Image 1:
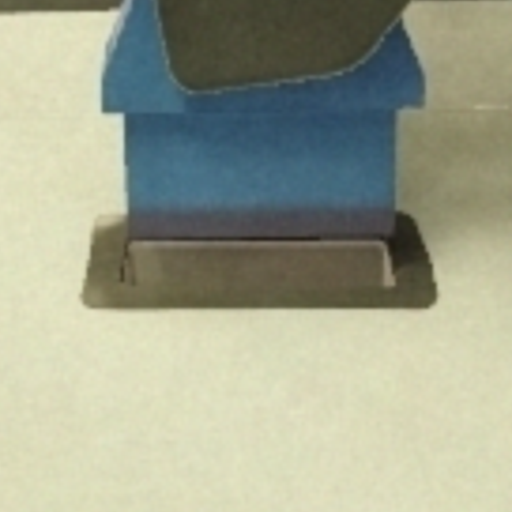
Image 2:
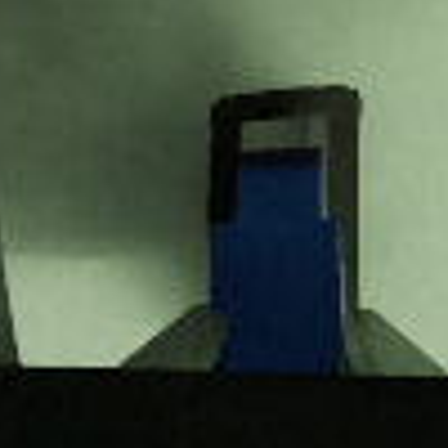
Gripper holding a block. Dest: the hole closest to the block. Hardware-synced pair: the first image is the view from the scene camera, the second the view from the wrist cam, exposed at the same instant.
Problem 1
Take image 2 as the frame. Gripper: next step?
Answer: Tilt the block's tail end 9° right and 3° away from the camera, pivoting on its leading end. Roll it 4° clockwise, as seen from its tail end. Then slide it straight in.
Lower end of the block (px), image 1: [255, 219]
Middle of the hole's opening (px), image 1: [255, 257]
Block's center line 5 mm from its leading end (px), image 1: [255, 152]
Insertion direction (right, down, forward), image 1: [0.07, 0.94, 0.34]
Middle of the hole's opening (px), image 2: [284, 225]
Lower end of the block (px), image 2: [288, 254]
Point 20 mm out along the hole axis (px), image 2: [319, 436]
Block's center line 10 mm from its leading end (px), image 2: [284, 354]
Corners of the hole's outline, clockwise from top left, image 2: [239, 121], [331, 113], [328, 327], [238, 336]
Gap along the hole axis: 3 mm
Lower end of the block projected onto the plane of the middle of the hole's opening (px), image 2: [283, 225]
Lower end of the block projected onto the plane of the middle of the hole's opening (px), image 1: [256, 256]
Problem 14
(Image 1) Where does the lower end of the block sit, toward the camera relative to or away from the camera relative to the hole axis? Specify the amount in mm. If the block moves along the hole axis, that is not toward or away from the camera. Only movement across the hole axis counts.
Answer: 0 mm
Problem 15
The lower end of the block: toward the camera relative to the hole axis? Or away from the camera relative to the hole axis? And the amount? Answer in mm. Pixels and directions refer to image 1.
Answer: 0 mm
